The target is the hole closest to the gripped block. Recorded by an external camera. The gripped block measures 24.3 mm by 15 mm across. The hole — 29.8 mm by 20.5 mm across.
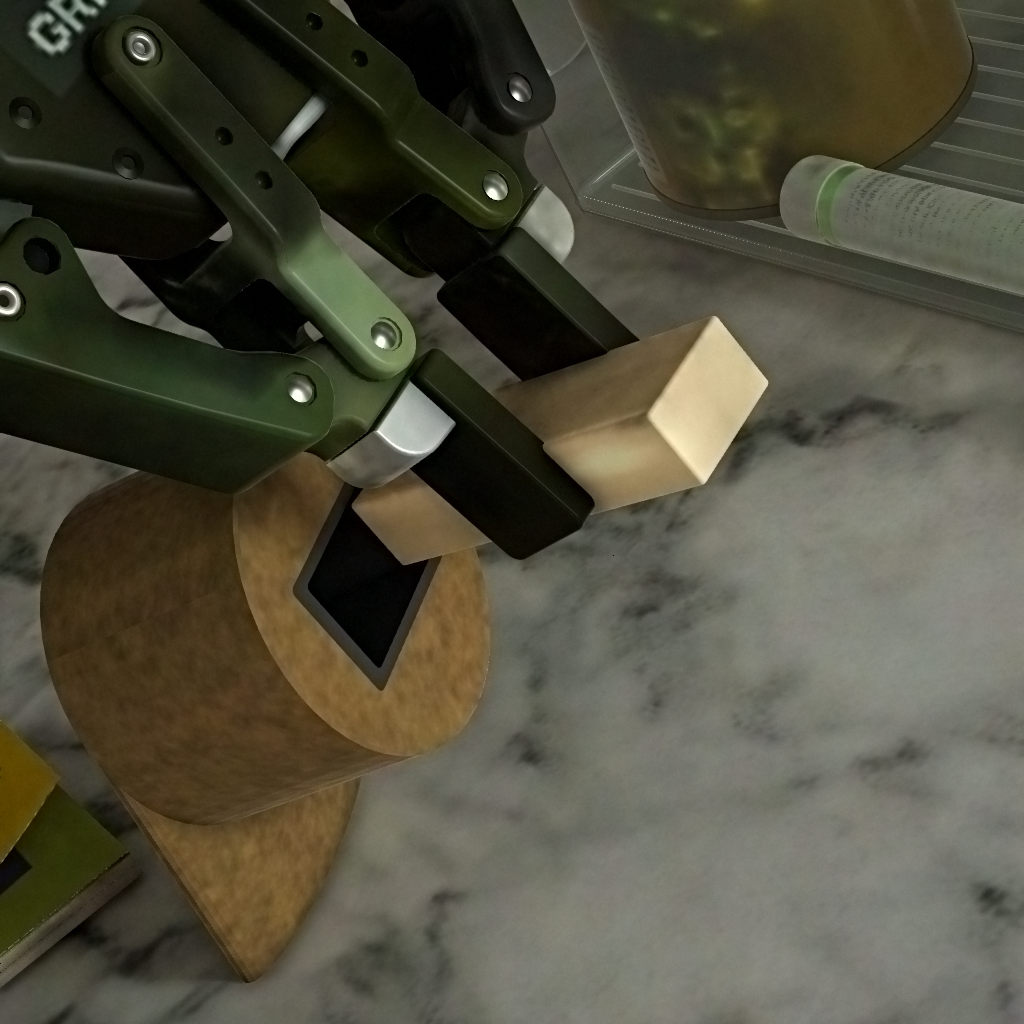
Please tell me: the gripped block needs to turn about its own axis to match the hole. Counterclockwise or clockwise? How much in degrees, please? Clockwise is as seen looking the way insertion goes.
1.9° counterclockwise

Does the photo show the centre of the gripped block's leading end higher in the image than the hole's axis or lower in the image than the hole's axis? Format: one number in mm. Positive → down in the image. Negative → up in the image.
-10.6

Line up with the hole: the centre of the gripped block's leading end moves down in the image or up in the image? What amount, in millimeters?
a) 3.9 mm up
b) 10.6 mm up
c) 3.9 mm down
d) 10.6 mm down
d

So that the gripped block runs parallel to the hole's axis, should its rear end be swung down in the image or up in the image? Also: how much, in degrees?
4.1° up

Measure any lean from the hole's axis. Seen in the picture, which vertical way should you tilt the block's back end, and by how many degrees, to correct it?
Up, 4.1°

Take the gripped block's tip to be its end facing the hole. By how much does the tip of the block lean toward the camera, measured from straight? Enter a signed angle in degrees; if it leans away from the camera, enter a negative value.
-14.5°

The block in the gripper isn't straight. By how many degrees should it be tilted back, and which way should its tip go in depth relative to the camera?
14.5°, tip toward the camera

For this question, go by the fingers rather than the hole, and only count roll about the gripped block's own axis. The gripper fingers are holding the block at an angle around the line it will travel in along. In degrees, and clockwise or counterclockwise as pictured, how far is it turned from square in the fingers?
1.8 degrees, clockwise

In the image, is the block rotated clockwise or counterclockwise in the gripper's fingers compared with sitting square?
clockwise

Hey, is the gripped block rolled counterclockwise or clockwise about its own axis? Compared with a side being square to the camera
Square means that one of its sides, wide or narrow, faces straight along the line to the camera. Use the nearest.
Counterclockwise

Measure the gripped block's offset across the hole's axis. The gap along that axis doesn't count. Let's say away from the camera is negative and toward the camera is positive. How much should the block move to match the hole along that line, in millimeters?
+12.3 mm
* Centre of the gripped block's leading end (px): (409, 490)
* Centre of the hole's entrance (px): (370, 572)
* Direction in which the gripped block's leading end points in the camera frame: [-0.64, 0.18, 0.75]
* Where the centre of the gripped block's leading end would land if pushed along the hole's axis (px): (385, 500)
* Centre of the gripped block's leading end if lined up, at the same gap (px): (394, 562)
